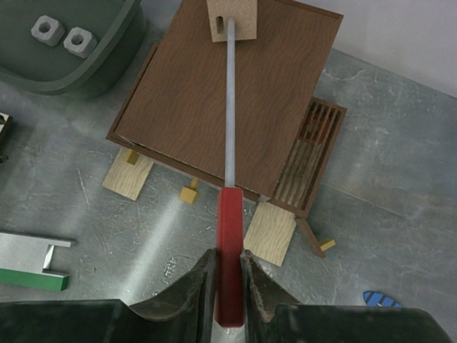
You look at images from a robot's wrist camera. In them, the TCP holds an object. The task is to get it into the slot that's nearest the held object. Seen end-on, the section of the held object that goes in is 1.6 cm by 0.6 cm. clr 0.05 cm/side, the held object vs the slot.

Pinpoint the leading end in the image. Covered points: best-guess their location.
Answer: [230, 26]
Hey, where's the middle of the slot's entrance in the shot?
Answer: [220, 25]
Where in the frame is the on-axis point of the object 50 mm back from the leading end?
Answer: [229, 64]
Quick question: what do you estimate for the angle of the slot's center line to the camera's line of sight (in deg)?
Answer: 28°
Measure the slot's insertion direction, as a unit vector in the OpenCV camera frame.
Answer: [0.00, -0.86, 0.51]
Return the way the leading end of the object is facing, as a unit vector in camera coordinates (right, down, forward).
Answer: [0.01, -0.91, 0.41]
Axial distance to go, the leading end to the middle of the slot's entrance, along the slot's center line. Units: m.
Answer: 0.0029 m
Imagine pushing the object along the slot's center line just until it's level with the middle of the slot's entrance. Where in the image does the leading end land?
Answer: [230, 24]
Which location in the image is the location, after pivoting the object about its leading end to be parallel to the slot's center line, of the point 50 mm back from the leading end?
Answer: [230, 58]
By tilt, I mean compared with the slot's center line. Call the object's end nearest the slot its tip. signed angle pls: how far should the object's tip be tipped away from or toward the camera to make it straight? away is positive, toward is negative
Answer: +6°
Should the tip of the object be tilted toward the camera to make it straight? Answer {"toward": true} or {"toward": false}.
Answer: {"toward": false}
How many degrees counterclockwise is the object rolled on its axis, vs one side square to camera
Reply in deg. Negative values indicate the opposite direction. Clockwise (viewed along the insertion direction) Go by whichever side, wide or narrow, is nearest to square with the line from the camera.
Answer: -12
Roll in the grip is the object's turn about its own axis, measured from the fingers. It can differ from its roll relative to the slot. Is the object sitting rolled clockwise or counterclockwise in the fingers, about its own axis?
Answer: Clockwise
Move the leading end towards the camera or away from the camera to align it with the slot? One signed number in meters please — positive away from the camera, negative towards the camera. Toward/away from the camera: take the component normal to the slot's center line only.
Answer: 0.0012
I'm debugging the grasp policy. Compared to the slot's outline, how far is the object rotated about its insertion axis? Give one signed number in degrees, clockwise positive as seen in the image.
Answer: 17°
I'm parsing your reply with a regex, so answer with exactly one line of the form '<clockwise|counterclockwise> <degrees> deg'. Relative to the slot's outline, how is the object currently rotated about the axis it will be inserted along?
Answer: clockwise 17 deg
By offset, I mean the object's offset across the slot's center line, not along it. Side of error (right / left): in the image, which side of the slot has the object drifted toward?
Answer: Right
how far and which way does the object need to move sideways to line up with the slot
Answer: 9.6 mm left
